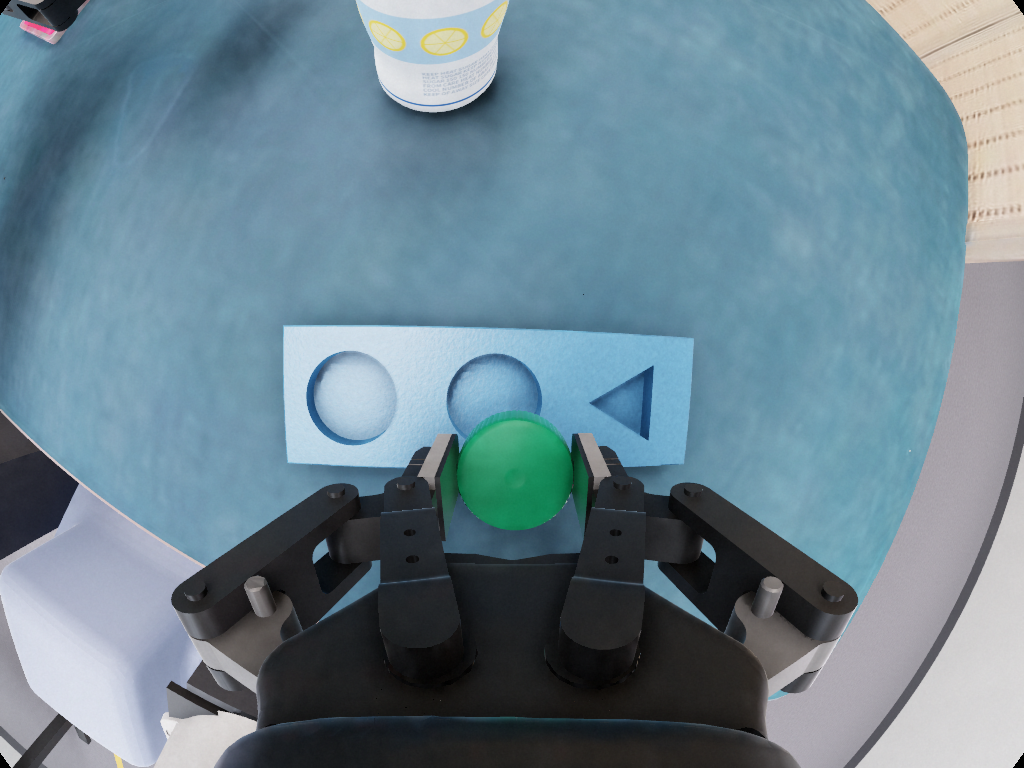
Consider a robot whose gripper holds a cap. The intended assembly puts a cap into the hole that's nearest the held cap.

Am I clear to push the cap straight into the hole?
No. Swing the cap's rear end 7° right, pivoting on its leading end. Shift the cap 5 mm left and 19 mm up in the image. Then slide it straight in.
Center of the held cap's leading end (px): (515, 464)
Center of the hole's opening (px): (494, 401)
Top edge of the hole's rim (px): (494, 353)
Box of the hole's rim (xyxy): [446, 353, 542, 448]
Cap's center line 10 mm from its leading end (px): (515, 472)
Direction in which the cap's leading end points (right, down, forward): [0.01, -0.09, 1.00]
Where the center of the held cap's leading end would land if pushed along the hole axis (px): (505, 444)
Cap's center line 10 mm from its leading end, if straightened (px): (518, 472)
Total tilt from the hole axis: 8°
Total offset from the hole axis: 20 mm
